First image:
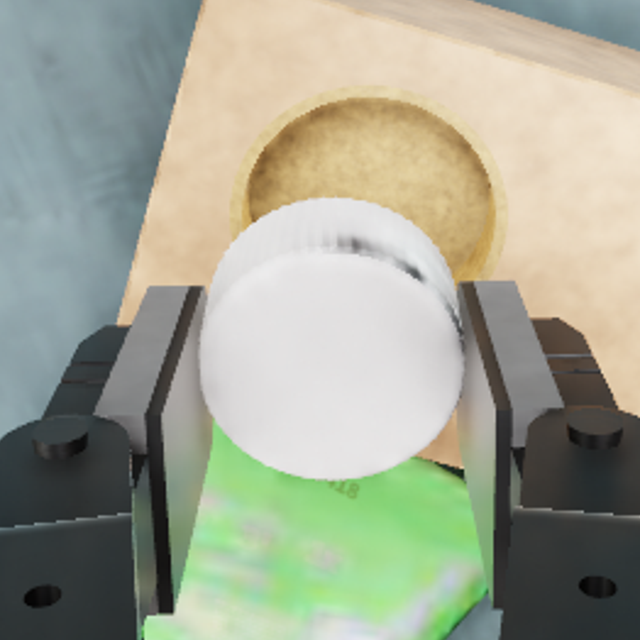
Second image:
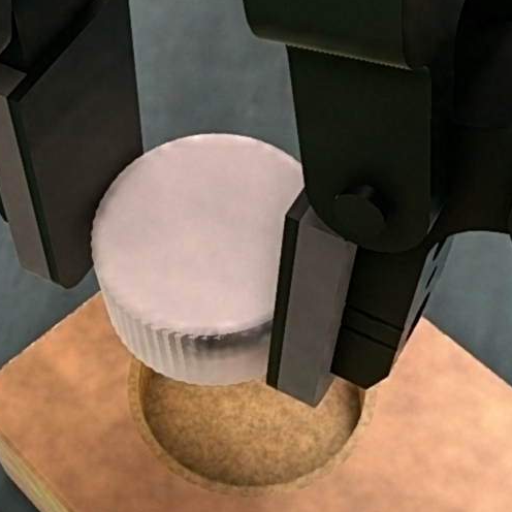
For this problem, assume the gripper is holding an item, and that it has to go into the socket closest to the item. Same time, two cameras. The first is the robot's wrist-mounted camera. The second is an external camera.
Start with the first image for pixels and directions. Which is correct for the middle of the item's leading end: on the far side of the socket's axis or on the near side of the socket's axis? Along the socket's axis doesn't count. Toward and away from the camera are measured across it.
far side
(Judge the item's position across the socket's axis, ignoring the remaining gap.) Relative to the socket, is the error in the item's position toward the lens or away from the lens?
Away from the lens
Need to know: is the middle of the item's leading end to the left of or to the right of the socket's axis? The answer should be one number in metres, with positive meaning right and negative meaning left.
-0.0045
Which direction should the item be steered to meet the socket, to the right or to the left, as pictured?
It should be steered to the right.
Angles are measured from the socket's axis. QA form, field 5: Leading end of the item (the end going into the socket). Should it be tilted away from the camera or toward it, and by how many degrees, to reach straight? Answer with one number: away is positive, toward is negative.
3°
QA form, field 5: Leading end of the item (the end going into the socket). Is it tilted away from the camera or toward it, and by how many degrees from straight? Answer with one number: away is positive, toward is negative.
-3°
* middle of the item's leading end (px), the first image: x=333, y=306
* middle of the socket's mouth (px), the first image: x=368, y=219
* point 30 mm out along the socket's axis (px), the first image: x=368, y=307
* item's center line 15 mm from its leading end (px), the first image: x=332, y=368
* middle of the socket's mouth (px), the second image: x=251, y=380
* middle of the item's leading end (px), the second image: x=216, y=288
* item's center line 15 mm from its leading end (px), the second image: x=210, y=232
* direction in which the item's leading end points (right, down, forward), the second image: [0.09, 0.43, 0.90]
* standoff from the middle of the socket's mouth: 0.0267 m
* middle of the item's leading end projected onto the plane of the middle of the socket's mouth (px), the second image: x=222, y=376
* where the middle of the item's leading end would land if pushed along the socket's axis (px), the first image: x=338, y=228
